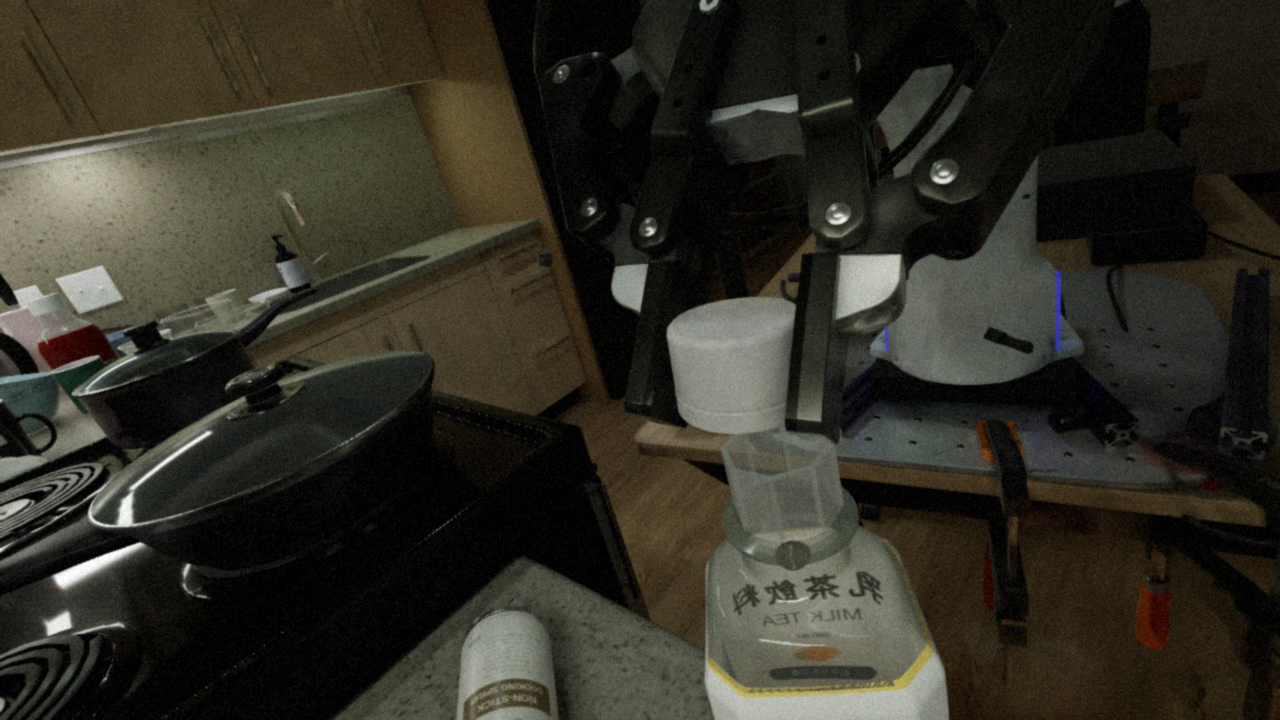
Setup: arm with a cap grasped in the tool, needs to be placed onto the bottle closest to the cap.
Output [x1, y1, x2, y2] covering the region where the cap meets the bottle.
[610, 270, 870, 530]
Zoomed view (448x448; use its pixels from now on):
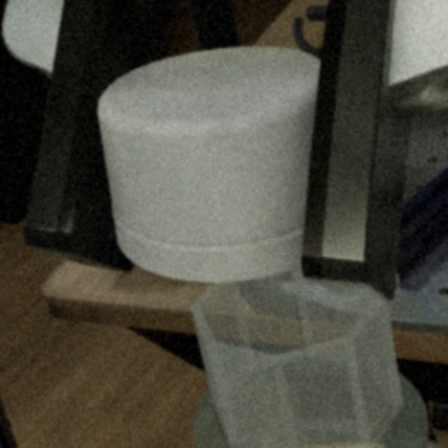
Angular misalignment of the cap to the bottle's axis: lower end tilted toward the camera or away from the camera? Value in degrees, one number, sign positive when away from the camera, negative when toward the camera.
1
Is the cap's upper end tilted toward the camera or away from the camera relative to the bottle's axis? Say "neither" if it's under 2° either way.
neither
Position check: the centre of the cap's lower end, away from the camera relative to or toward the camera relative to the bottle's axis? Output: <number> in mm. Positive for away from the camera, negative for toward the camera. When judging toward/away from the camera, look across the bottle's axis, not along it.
4.8
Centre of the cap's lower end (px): [231, 226]
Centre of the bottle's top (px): [284, 301]
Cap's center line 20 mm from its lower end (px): [212, 94]
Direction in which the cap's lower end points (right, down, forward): [0.20, 0.89, 0.41]
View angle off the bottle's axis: 56°
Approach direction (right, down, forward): [0.25, 0.89, 0.39]
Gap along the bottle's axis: 10.3 mm
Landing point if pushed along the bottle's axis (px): [244, 289]
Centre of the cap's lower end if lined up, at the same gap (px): [272, 237]
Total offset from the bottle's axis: 7.0 mm
